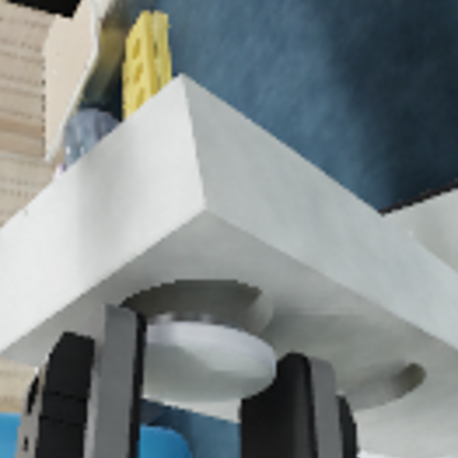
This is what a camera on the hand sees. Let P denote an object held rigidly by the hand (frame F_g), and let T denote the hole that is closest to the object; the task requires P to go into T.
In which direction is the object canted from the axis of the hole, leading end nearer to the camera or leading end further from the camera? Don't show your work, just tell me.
nearer
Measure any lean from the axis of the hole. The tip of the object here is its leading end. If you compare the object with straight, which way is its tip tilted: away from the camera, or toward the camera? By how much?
Toward the camera, 4 degrees
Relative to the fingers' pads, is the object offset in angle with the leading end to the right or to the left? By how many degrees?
1 deg left
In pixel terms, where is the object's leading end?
(192, 334)
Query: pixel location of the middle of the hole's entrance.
(189, 323)
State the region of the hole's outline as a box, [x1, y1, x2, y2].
[106, 278, 271, 360]
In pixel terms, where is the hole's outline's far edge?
(194, 358)
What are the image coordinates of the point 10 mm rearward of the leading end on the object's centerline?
(189, 388)
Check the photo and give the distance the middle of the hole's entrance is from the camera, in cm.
12.9 cm
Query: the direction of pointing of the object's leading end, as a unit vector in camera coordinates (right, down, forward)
[0.05, -0.86, 0.50]
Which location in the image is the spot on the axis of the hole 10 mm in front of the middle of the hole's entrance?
(196, 372)
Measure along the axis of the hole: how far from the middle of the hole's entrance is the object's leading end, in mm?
3.3 mm
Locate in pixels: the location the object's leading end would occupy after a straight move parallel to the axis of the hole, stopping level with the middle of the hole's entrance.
(190, 319)
